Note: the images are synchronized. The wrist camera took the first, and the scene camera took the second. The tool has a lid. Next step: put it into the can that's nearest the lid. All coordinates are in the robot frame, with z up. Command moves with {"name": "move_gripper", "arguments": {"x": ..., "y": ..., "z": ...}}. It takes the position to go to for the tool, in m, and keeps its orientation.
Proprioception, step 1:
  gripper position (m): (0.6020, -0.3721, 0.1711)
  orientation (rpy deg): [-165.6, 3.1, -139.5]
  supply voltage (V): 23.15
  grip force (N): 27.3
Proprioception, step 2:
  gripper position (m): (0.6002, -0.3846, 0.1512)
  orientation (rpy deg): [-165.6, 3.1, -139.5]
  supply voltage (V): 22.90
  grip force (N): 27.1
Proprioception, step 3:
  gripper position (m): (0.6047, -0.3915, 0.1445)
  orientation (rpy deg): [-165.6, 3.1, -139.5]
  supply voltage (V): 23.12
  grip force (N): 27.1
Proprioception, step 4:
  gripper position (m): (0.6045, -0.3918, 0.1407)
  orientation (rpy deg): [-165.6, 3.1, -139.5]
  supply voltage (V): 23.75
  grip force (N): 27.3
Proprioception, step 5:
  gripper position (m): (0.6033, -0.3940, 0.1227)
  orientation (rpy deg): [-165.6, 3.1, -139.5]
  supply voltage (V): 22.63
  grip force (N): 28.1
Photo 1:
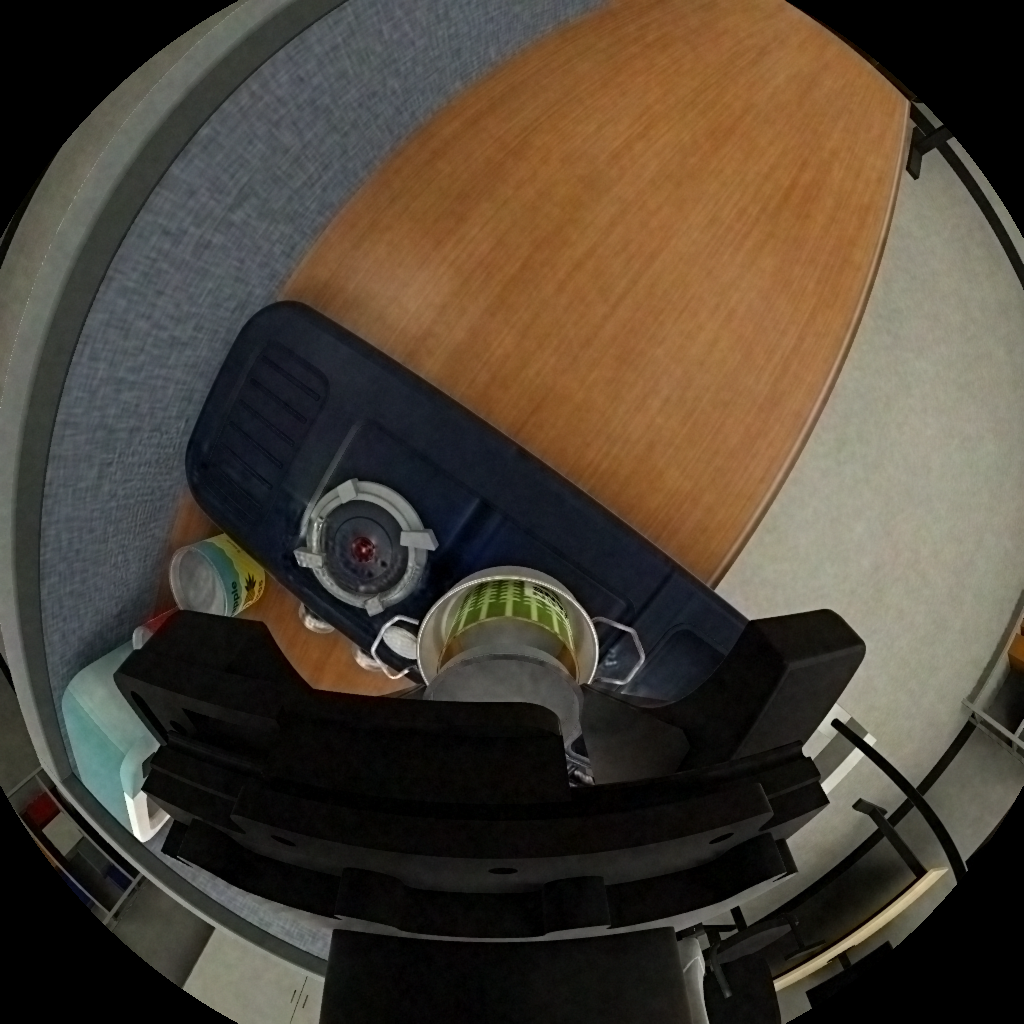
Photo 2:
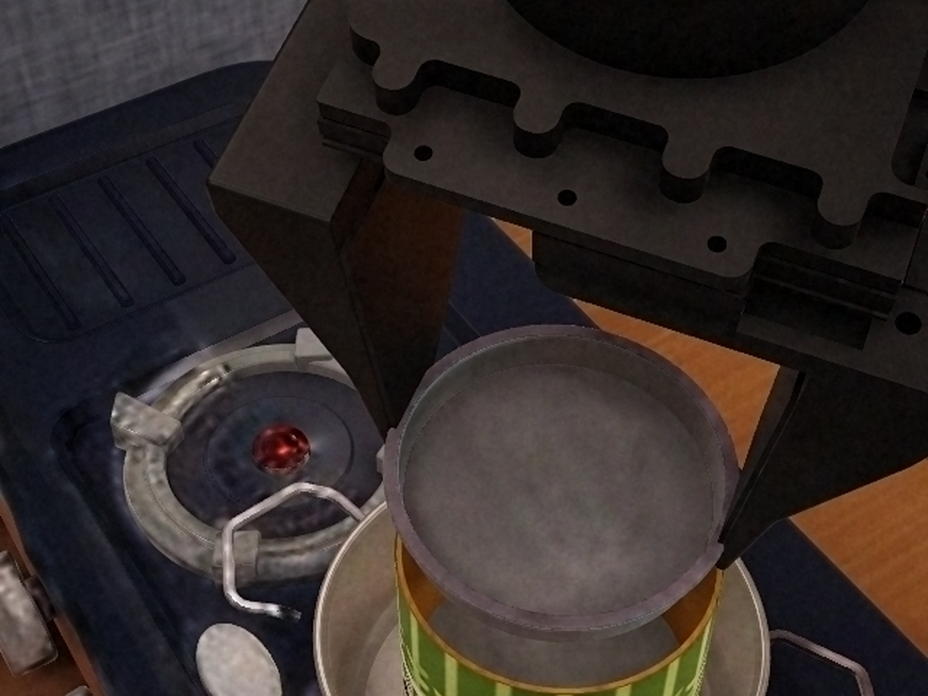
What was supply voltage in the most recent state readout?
22.63 V
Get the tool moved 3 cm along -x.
{"name": "move_gripper", "arguments": {"x": 0.5733, "y": -0.3940, "z": 0.1227}}
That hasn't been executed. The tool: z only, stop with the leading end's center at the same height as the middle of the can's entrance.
{"name": "move_gripper", "arguments": {"x": 0.6033, "y": -0.3940, "z": 0.1069}}
